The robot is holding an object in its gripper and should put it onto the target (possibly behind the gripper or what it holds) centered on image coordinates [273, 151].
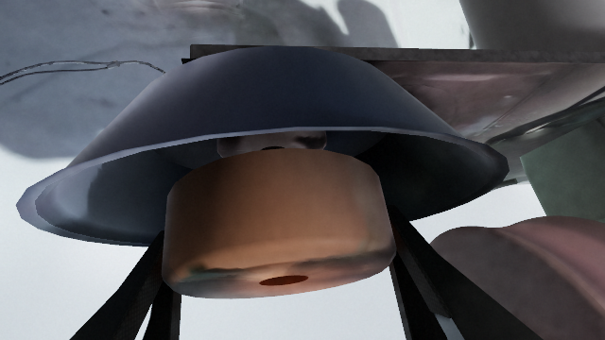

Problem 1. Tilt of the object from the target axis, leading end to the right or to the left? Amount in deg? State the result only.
0 degrees
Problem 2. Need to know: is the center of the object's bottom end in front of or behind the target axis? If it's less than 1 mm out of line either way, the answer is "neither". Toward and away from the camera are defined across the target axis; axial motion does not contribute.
In front
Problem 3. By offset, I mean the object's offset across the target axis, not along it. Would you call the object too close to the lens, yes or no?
Yes
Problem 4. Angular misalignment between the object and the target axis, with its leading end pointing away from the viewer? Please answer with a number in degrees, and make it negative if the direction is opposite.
+9
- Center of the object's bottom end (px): [277, 202]
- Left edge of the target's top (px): [219, 156]
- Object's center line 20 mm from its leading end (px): [281, 246]
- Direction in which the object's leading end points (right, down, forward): [-0.12, -0.88, 0.46]
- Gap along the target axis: 27 mm
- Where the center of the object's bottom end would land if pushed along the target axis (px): [272, 146]
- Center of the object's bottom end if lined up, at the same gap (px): [277, 206]
